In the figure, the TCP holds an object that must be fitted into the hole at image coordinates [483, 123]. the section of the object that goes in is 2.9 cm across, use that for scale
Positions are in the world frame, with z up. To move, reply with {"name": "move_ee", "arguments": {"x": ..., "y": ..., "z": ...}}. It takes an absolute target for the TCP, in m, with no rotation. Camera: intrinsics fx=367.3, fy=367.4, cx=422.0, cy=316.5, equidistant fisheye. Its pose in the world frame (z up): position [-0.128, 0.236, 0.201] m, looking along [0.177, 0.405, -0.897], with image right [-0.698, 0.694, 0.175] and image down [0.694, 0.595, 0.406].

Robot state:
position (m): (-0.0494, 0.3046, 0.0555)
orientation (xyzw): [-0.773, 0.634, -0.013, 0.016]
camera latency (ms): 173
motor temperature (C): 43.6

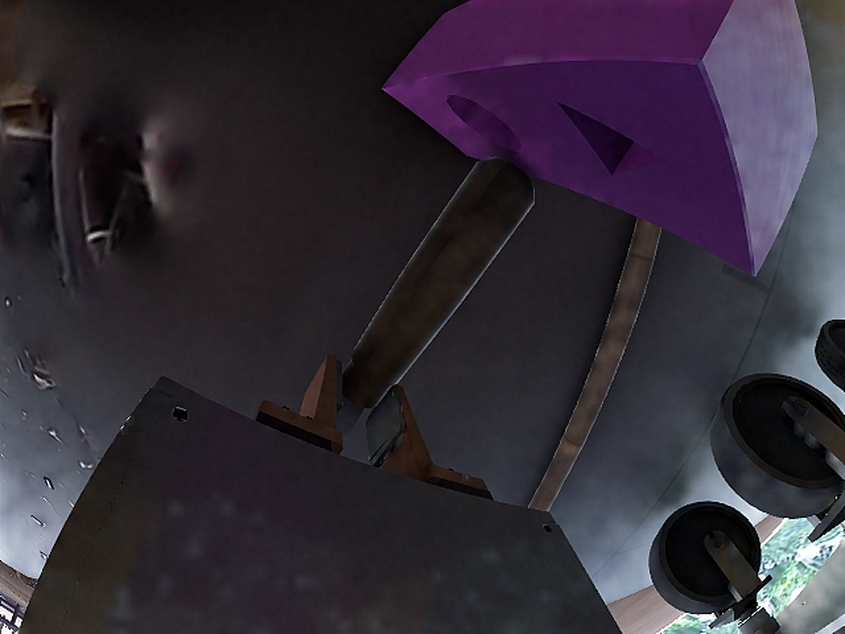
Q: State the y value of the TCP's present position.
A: 0.3046
